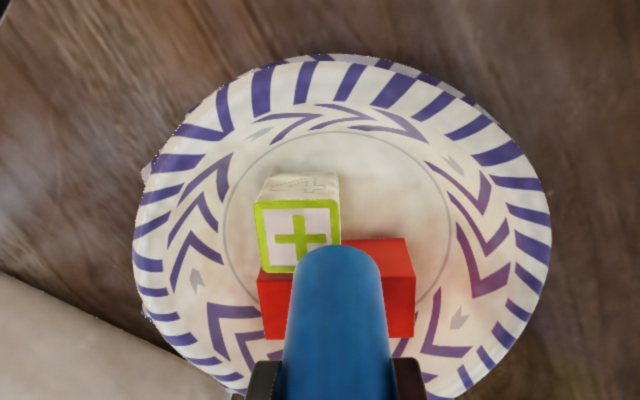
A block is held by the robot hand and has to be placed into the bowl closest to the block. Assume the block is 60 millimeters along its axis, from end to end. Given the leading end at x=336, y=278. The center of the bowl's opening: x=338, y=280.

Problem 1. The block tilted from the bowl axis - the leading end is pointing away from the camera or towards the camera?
Towards

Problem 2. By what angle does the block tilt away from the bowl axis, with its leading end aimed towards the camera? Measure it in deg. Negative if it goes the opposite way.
+8

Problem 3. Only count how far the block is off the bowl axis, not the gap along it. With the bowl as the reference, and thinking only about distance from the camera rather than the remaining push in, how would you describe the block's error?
Closer to the camera than the target

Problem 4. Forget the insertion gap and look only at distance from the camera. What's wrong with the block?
Too close to the camera.
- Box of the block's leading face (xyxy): [293, 243, 380, 309]
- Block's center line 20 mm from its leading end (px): x=336, y=324
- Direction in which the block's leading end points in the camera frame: [0.03, -0.52, 0.86]
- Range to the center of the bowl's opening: 14.7 cm
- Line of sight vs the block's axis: 42 deg
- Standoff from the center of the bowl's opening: 6.7 mm
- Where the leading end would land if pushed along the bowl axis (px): x=336, y=267
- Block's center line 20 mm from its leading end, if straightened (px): x=336, y=317
